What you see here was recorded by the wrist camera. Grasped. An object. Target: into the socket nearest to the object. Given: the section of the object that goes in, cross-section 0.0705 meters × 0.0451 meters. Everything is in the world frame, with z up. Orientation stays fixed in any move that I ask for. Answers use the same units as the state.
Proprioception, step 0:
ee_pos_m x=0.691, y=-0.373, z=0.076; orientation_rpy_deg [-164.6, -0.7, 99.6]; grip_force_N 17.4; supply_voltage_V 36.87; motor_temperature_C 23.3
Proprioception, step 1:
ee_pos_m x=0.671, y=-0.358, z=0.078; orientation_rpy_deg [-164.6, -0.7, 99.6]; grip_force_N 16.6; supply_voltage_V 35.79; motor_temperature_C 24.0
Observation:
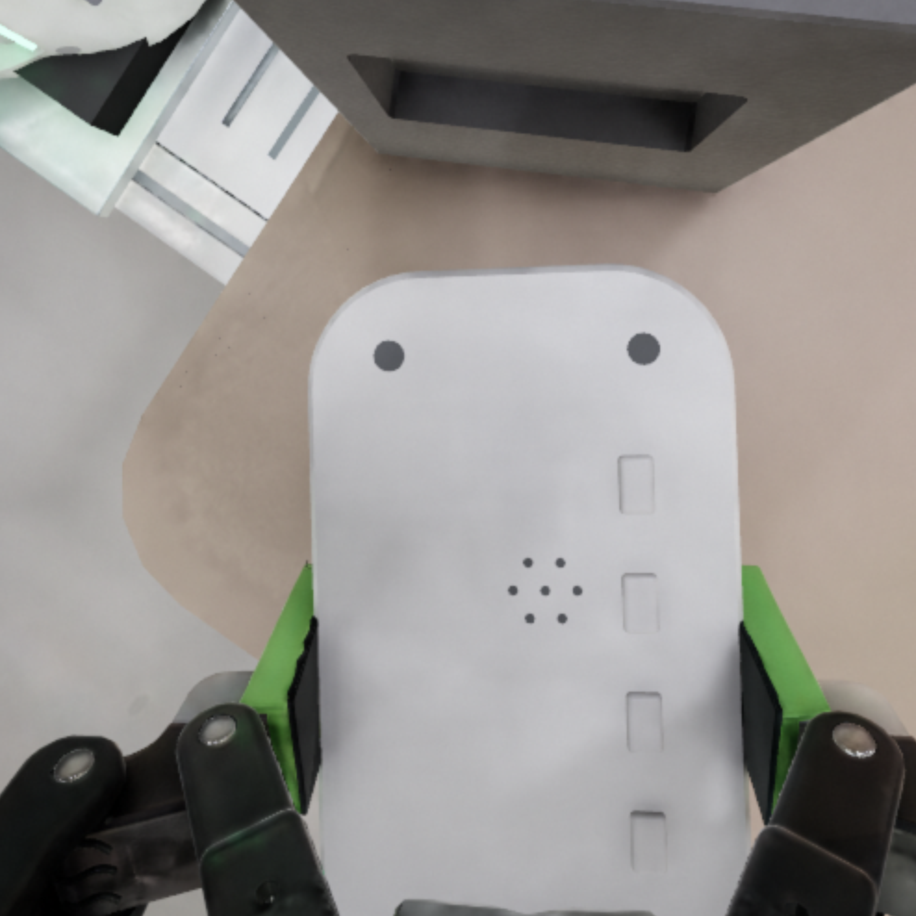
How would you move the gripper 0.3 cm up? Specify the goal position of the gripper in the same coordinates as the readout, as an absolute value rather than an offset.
x=0.671, y=-0.358, z=0.081
